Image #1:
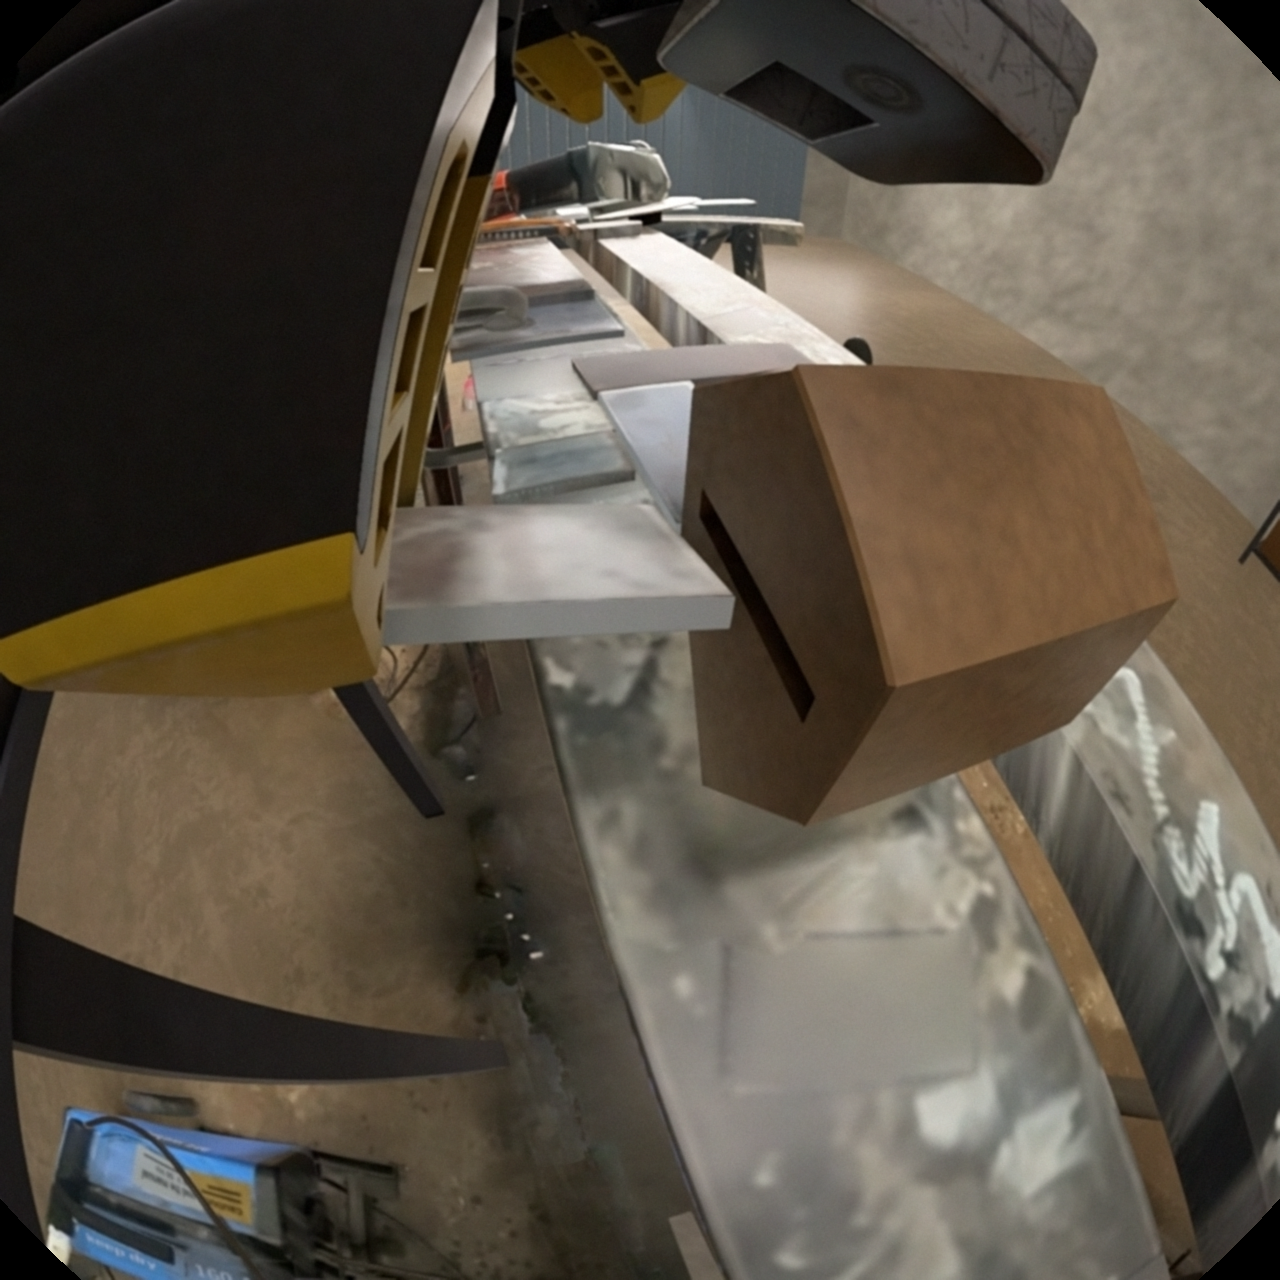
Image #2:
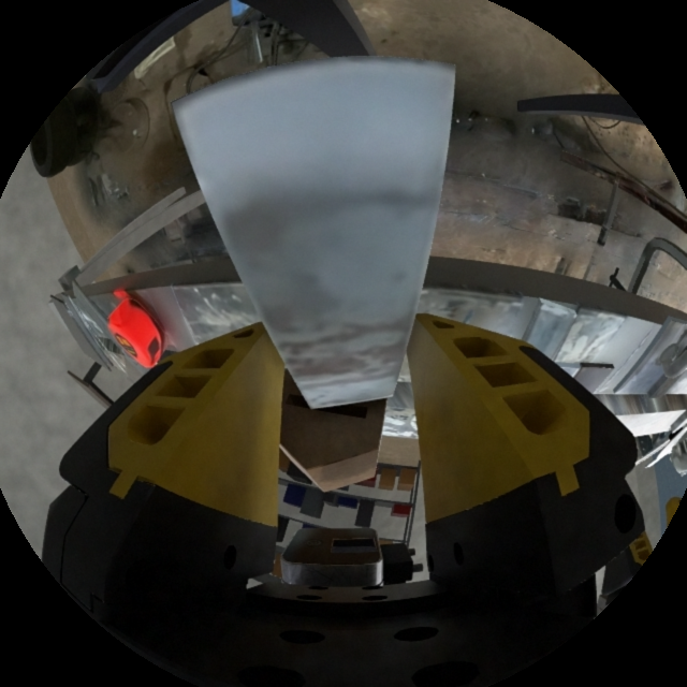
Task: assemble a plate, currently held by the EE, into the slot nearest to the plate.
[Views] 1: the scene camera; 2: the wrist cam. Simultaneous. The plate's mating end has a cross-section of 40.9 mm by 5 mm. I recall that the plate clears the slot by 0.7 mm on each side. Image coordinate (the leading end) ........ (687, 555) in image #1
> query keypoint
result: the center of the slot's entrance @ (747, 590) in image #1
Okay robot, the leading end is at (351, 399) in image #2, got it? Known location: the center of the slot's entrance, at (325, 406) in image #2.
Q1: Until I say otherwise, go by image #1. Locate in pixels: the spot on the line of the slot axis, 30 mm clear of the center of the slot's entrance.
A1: (537, 628)

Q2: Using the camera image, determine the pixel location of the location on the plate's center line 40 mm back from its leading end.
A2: (428, 561)

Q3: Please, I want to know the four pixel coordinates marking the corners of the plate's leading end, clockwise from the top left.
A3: (653, 504), (741, 595), (735, 629), (650, 529)

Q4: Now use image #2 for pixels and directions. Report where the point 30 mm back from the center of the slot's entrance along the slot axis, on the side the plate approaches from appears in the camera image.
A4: (316, 370)

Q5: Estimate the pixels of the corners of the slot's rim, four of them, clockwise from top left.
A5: (289, 393), (368, 407), (365, 418), (285, 403)

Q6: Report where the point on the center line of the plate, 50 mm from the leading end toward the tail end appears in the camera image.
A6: (345, 343)

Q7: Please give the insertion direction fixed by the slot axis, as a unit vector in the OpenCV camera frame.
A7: [0.07, 0.68, 0.73]

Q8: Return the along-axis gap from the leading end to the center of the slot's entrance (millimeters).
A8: 4.7 mm

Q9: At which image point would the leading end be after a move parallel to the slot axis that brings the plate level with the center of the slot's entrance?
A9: (351, 403)

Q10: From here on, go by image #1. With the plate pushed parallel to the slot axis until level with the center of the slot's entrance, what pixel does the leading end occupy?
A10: (715, 551)

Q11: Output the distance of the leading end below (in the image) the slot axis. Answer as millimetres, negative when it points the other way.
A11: -6.6

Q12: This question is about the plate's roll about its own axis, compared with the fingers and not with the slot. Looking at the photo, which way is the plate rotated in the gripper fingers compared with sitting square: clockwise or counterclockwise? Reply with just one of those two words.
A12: counterclockwise

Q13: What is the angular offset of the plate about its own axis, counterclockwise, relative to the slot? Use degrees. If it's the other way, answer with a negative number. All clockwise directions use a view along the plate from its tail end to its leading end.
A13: 20

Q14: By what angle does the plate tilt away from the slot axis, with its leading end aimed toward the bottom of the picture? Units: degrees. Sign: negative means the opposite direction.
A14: 8

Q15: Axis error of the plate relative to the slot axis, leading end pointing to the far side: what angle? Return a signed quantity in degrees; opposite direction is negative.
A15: 5

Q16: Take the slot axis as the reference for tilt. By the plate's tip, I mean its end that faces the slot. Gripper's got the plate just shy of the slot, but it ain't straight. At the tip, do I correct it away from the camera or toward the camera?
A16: Toward

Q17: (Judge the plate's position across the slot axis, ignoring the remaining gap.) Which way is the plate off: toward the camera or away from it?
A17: Away from the camera, 11.6 mm.

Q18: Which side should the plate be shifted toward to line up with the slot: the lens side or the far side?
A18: the lens side
